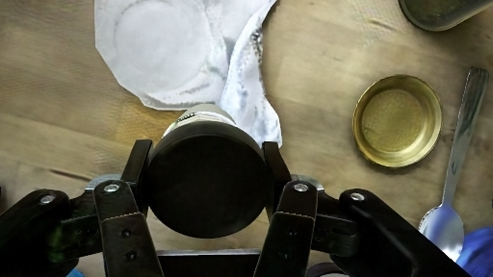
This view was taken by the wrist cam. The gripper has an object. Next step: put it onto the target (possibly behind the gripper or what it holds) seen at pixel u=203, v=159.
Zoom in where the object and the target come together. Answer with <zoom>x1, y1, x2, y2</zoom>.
<zoom>120, 80, 310, 270</zoom>
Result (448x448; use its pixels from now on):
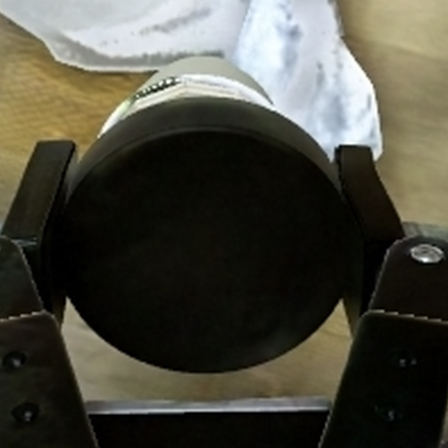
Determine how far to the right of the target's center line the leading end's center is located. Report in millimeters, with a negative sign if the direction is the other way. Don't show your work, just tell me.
2.0
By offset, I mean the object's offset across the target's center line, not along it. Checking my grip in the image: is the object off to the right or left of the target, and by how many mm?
Right, 2.0 mm
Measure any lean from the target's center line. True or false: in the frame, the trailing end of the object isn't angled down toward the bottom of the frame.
False
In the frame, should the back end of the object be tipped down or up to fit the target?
up
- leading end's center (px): (207, 220)
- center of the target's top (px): (197, 187)
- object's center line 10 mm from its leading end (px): (207, 250)
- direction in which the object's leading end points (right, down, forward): [-0.09, -0.43, 0.90]
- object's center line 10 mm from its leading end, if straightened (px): (207, 234)
